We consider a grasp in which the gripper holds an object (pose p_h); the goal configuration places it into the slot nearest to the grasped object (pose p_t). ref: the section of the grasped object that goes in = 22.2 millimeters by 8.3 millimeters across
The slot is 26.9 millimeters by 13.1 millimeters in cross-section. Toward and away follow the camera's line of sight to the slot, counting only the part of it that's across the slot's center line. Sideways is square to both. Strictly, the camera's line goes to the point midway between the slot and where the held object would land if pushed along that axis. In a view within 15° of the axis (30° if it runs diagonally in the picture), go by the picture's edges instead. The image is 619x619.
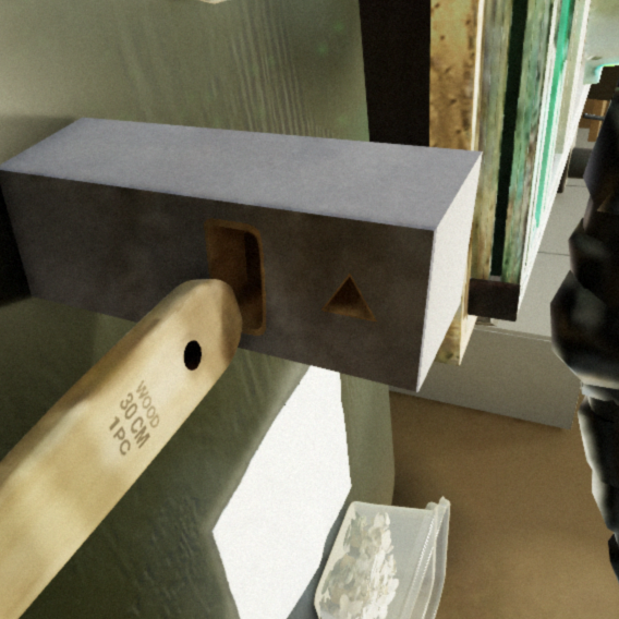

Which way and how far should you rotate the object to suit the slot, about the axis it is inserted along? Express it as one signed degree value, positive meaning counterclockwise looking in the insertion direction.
-13°
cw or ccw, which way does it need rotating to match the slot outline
cw
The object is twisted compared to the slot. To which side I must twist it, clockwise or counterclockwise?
Clockwise
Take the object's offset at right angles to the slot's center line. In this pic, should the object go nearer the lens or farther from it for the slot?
Nearer
